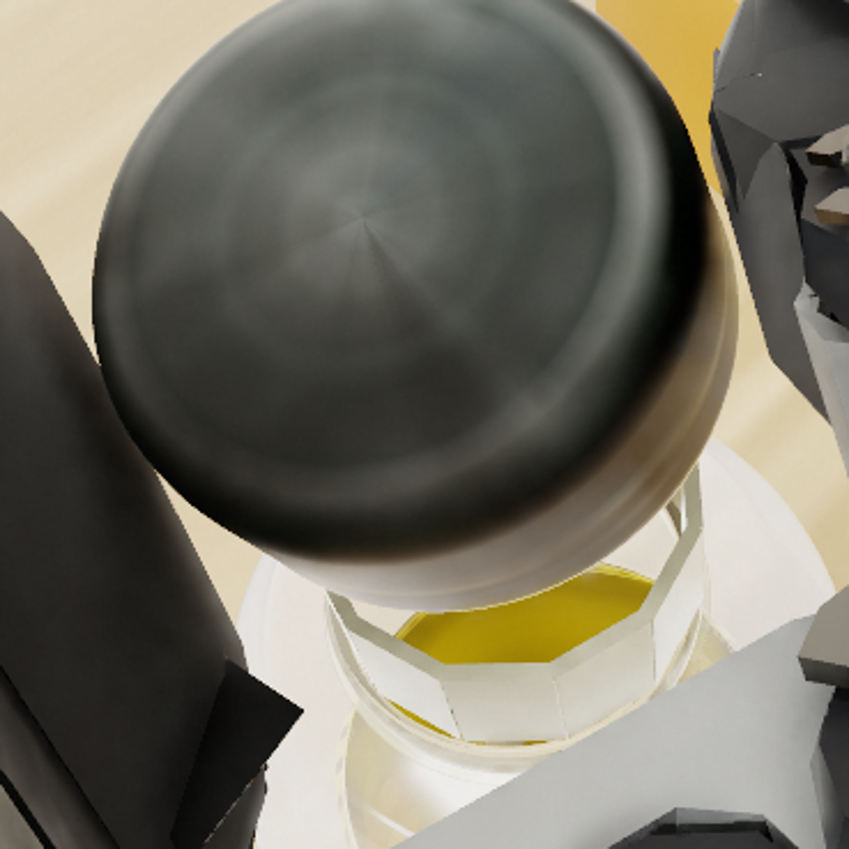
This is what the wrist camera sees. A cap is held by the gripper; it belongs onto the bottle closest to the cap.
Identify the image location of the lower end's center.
[453, 329]

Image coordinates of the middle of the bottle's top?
[497, 485]

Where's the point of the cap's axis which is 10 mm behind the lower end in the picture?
[411, 277]

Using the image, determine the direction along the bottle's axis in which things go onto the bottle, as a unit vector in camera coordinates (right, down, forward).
[0.14, 0.56, 0.82]

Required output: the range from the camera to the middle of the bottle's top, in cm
13.6 cm

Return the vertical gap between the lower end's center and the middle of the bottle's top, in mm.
26.1 mm

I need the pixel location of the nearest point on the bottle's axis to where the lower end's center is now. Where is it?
[461, 326]

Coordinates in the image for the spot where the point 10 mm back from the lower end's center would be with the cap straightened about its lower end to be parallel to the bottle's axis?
[435, 251]

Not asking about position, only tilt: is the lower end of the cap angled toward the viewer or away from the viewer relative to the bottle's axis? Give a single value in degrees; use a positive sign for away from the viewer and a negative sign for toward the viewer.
8.2

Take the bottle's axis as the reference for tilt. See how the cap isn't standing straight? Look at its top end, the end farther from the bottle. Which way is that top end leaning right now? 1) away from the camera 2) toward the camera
2

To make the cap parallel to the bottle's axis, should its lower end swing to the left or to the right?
Left

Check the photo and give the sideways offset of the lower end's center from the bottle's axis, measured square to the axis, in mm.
0.6 mm
